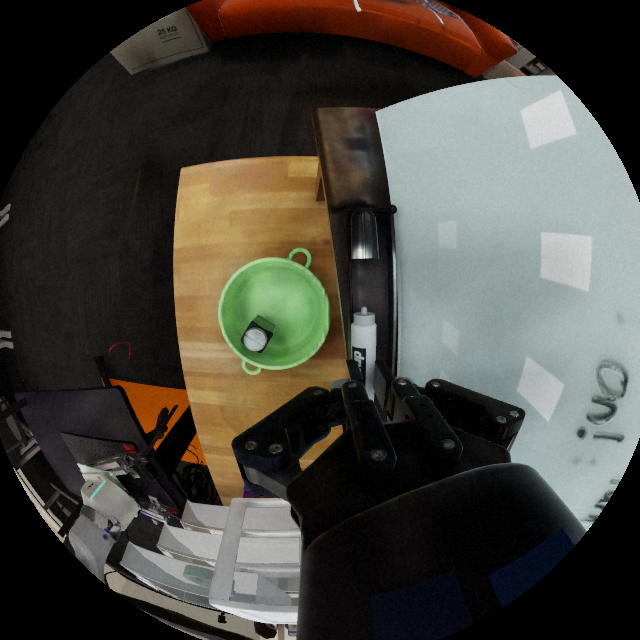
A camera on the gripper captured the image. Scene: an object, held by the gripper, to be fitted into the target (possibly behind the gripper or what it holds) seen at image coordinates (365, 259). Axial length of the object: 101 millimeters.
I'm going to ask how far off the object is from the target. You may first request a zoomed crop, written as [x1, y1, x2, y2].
[280, 220, 460, 400]
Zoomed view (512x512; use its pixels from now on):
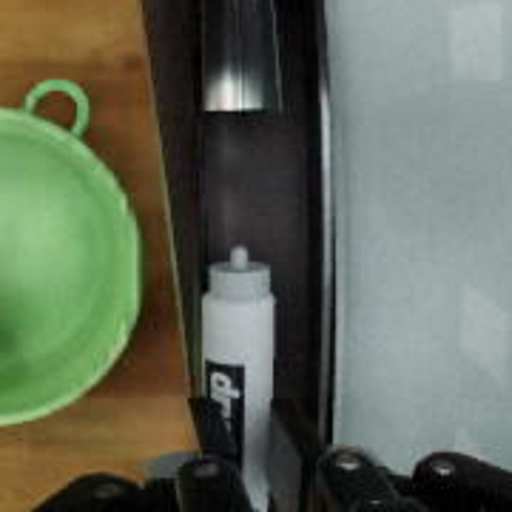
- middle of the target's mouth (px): (242, 110)
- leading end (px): (239, 246)
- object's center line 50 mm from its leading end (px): (238, 438)
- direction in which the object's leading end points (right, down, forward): [-0.05, -0.98, -0.21]
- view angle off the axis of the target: 87°
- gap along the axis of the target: 0.0320 m
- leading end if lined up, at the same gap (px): (245, 245)
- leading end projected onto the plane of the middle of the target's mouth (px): (235, 111)
